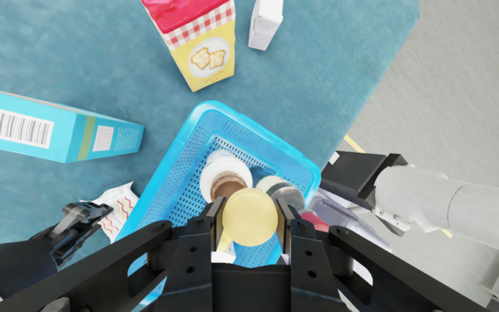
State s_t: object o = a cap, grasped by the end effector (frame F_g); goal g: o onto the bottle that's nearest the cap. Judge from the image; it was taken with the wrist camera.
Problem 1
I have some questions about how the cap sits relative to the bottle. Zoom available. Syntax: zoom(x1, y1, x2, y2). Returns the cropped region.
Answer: zoom(170, 160, 290, 280)
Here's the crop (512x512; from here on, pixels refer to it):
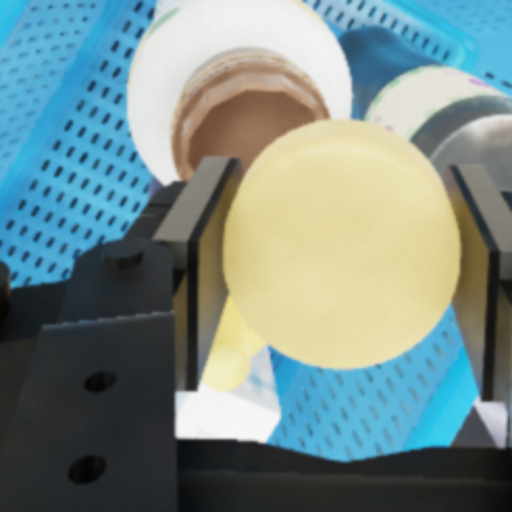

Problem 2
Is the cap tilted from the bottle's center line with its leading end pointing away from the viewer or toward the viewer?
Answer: Away

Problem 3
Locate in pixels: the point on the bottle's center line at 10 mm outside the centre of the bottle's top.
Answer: (263, 176)

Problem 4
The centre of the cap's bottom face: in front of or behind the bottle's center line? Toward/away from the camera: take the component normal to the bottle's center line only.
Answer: Behind

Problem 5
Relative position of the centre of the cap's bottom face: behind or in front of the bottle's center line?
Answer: Behind

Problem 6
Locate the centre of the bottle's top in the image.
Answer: (259, 158)

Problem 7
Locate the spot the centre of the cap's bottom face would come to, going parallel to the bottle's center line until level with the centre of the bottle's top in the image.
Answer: (315, 168)

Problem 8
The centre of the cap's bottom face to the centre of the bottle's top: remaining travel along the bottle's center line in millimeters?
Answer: 26.9 mm

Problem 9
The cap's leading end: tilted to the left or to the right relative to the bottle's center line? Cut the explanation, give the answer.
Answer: Right

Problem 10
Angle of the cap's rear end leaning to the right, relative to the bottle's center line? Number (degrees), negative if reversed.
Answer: -12

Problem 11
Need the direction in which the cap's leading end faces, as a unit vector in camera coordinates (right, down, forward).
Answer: [0.02, -0.09, 1.00]
